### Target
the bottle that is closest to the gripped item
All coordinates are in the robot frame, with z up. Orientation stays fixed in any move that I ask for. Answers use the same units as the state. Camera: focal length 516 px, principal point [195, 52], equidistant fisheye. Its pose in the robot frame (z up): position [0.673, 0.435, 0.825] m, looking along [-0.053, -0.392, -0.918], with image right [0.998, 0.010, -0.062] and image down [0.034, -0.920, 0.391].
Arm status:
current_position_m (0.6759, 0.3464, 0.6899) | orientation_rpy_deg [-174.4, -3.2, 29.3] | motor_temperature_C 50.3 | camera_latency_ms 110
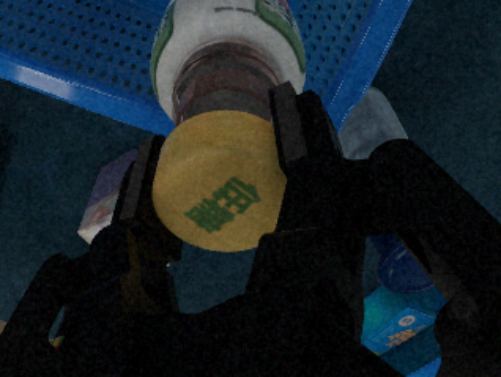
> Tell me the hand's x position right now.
0.6759
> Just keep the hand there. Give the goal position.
(0.6759, 0.3464, 0.6899)
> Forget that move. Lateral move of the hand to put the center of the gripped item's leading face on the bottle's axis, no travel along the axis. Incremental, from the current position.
(-0.0002, 0.0006, 0.0000)
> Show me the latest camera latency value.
110 ms
